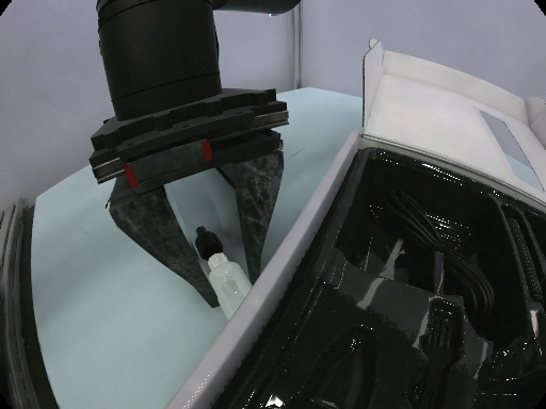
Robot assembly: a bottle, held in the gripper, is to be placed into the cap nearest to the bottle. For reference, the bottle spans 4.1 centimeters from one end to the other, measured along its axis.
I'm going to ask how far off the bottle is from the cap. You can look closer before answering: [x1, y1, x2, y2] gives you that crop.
[170, 230, 280, 340]
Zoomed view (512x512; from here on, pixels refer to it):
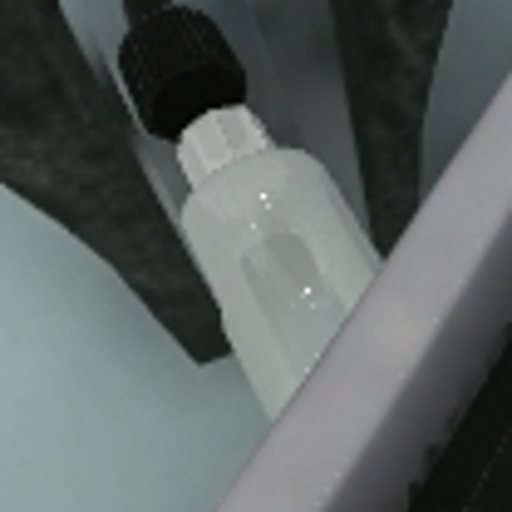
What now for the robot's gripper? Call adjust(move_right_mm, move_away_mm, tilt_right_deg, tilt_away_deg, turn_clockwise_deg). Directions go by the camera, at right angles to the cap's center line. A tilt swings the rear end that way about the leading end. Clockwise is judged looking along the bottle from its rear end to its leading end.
adjust(-0.4, -0.4, 1, -1, 0)
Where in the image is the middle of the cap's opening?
(196, 103)
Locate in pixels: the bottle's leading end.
(219, 138)
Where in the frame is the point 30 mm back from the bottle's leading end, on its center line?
(315, 317)
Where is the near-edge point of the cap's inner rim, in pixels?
(180, 72)
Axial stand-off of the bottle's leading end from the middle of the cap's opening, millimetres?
7 mm
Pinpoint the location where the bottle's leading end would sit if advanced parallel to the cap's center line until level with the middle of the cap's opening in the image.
(200, 103)
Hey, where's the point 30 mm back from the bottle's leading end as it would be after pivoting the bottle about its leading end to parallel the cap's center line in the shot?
(320, 313)
